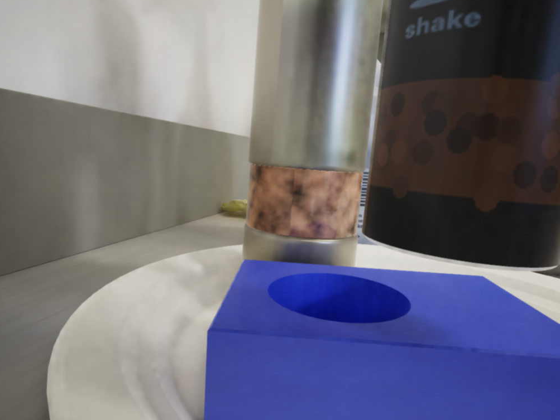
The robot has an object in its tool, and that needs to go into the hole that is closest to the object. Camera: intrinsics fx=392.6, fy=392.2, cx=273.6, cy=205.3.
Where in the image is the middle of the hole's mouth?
[337, 293]
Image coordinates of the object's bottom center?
[451, 246]
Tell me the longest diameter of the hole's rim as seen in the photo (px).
144 px
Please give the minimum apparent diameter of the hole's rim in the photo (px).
47 px
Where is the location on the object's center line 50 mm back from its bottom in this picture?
[485, 13]
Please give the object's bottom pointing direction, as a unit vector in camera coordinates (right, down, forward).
[-0.09, 0.99, 0.12]
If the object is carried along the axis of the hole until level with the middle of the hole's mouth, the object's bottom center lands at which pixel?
[440, 341]
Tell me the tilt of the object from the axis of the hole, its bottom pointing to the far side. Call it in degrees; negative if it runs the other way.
-1
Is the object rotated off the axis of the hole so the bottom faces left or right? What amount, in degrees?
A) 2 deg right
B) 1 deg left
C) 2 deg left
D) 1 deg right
C
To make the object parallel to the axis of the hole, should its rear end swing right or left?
left
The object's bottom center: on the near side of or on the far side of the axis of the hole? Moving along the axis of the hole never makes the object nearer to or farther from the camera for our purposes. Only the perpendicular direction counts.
near side
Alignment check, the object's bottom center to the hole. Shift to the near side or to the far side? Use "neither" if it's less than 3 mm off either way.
far side
